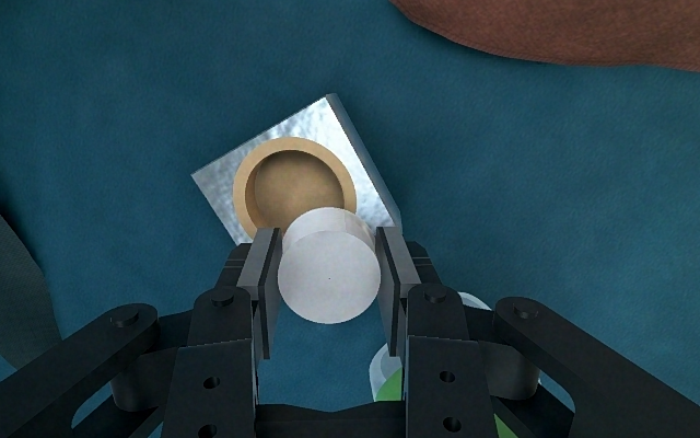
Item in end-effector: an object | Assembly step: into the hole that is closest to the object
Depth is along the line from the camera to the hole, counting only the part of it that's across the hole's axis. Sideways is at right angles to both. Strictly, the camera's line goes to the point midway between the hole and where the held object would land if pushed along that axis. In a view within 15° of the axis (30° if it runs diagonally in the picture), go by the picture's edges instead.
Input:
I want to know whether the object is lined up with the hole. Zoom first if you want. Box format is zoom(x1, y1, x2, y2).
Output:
zoom(180, 128, 490, 438)
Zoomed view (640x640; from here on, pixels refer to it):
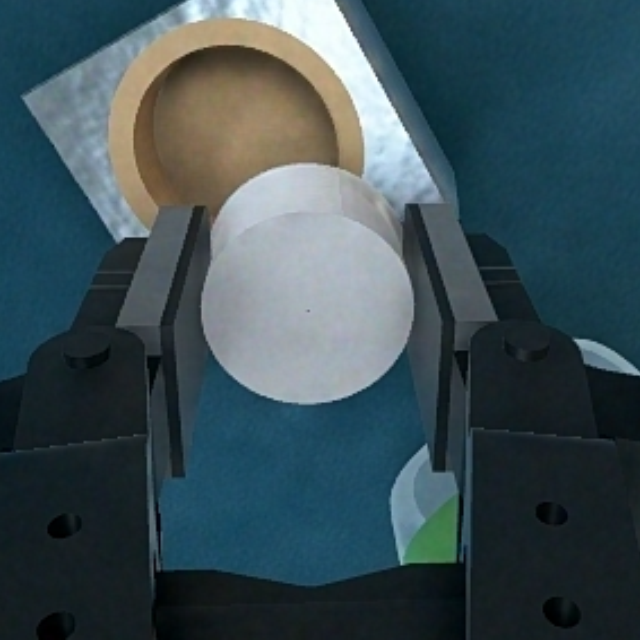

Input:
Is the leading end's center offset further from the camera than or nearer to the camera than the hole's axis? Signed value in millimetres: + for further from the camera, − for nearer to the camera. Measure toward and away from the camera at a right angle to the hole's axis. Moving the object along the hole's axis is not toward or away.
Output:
10.2

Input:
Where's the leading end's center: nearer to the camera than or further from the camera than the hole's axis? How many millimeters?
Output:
10.2 mm further

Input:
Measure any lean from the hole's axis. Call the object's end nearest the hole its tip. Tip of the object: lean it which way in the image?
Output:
Right

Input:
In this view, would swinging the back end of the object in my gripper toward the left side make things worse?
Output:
No

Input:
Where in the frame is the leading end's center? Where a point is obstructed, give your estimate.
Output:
[308, 260]

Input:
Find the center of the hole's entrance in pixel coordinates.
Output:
[235, 150]

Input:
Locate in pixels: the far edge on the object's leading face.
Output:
[265, 343]

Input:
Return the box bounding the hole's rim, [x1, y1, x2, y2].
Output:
[133, 45, 338, 248]

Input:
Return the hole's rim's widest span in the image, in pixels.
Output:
213

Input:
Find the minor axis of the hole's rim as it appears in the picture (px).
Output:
196

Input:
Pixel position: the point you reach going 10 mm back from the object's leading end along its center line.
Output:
[308, 286]

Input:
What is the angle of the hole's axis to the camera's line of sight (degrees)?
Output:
19

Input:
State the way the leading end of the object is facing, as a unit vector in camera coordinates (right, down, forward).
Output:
[-0.04, -0.31, 0.95]

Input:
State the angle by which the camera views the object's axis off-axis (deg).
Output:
23

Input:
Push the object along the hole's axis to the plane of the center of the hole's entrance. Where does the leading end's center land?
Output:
[310, 254]

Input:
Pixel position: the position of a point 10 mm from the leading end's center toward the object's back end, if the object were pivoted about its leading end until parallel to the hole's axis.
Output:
[300, 285]

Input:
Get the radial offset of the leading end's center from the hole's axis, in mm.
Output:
21.1
